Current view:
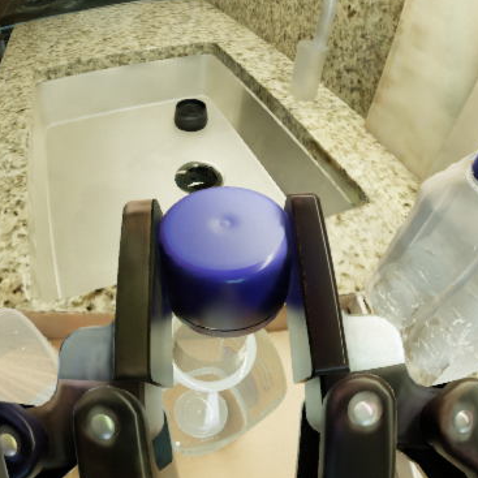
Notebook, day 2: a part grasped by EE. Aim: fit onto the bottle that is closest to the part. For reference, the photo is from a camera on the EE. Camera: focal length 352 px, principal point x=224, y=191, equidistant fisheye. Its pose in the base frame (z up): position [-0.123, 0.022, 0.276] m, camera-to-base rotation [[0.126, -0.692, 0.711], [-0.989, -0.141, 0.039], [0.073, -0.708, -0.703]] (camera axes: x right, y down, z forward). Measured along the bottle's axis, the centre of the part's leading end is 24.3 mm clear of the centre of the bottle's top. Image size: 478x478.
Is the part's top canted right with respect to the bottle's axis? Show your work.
Leading end at x=226, y=287
20 mm back along its center line: x=224, y=229
If it were straight, that would be at x=234, y=238
The difference has a component of 10.8 px left
At about 4.93 px/mm, that's 10.8 / 4.93 = 2.2 mm
Its top leans asin(2.2 / 20) = 6° that way, so its leading end points right
So: No

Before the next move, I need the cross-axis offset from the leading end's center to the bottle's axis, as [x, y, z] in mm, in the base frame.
[-0.3, 2.8, 0.0]

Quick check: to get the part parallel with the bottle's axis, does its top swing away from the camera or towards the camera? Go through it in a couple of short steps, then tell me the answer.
Leading end at x=226, y=287
20 mm back along its center line: x=224, y=229
If it were straight, that would be at x=234, y=238
The difference has a component of 8.8 px away from the camera
At about 3.84 px/mm, that's 8.8 / 3.84 = 2.3 mm
Its top leans asin(2.3 / 20) = 7° that way, so its leading end points towards the camera
So: Towards

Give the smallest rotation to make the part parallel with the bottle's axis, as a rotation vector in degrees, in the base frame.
[6, -6, 0]

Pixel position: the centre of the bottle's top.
x=211, y=326

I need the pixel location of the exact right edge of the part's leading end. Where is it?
x=286, y=290

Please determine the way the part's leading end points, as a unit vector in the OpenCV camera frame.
[0.02, 0.79, 0.61]

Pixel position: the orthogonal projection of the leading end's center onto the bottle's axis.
x=215, y=287

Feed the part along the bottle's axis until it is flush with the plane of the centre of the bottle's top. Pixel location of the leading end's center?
x=220, y=326
